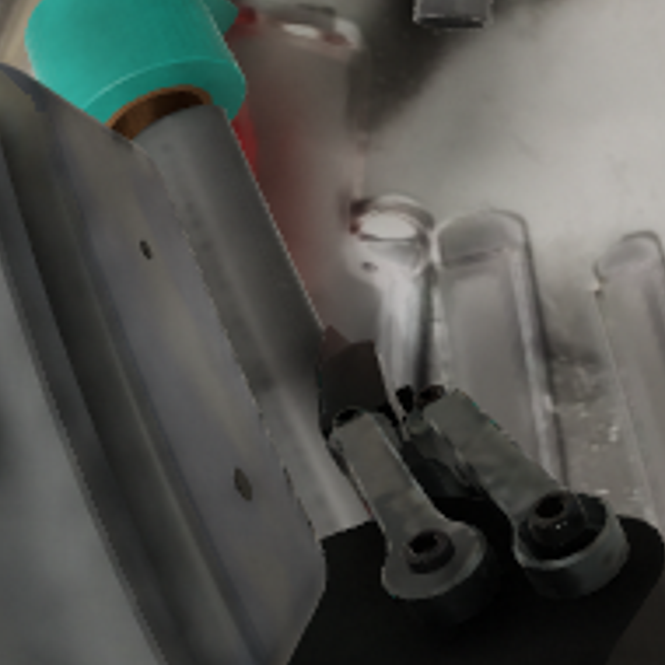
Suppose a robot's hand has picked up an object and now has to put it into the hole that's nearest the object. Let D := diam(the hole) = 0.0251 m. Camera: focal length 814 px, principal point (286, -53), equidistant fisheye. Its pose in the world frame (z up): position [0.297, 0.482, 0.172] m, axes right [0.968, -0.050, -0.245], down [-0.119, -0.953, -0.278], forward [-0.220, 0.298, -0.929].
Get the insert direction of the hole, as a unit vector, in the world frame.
[-0.48, 0.84, -0.24]
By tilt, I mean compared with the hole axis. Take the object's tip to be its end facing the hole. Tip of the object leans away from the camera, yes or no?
No
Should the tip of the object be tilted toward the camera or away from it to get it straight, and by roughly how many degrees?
Away from the camera, 9°
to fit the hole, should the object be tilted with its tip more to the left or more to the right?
left
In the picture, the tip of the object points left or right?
right
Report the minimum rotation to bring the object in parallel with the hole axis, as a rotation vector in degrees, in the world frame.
[-7, -2, 6]
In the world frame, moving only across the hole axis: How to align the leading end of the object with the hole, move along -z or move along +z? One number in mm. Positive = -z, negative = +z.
-1
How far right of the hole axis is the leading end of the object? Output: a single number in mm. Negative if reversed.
4
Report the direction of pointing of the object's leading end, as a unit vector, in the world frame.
[-0.40, 0.91, -0.12]
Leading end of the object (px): (178, 129)
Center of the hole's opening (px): (156, 123)
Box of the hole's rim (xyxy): [108, 91, 203, 152]
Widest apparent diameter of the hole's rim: 102 px
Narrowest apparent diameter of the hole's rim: 50 px
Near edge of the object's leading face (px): (171, 113)
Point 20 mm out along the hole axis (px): (188, 191)
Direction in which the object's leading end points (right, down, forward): [-0.40, -0.79, 0.47]
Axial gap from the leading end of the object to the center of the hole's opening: 4 mm
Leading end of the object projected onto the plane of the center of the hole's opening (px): (172, 115)
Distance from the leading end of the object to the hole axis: 4 mm
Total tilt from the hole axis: 9°
